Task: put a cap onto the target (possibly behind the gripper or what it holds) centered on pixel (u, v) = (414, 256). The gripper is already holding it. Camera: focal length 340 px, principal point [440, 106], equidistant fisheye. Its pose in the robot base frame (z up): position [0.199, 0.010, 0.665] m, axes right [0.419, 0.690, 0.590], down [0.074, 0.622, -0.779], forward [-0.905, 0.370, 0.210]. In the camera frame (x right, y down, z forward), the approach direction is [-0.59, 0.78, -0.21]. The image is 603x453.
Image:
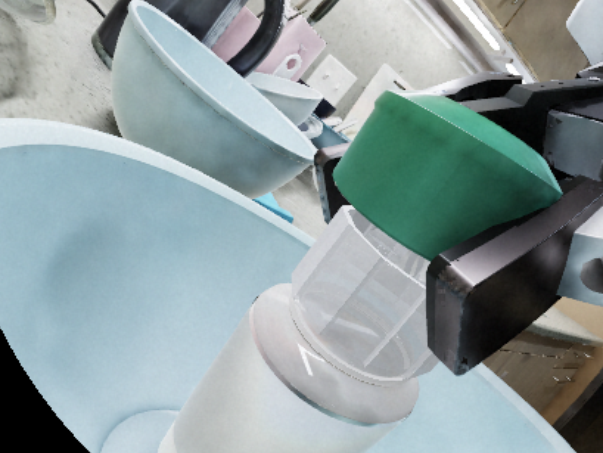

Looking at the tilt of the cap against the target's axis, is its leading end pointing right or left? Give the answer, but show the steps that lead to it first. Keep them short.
Leading end at [420, 225]
20 mm back along its center line: [475, 140]
If it were straight, that would be at [479, 145]
The difference has a component of 5.6 px left
At about 5.02 px/mm, that's 5.6 / 5.02 = 1.1 mm
Its rear end leans asin(1.1 / 20) = 3° that way, so its leading end points right
Final answer: right
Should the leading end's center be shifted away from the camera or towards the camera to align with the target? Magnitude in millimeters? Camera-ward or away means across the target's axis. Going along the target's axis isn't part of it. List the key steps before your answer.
Leading end at [420, 225], target at [414, 256]
Gap along the axis ≈ 5.9 mm
Pushed straight on, it lands at [402, 248]
Its miss has a component of 0.7 px towards the camera
Scale that way ≈ 0.94 px/mm
Offset = 0.7 / 0.94 = 0.7 mm
Final answer: 0.7 mm away
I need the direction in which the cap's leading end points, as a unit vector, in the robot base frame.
[-0.06, 0.11, -0.99]
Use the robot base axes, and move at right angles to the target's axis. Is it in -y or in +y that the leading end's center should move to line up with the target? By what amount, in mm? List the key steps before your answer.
Move right ≈ 2.6 mm, along [0.54, 0.84, 0.00]
Move away from the camera ≈ 0.8 mm, along [-0.84, 0.54, 0.00]
y: 2.6 × 0.84 + 0.8 × 0.54 = 2.6 mm
Final answer: 2.6 mm +y
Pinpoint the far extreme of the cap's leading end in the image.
[431, 213]
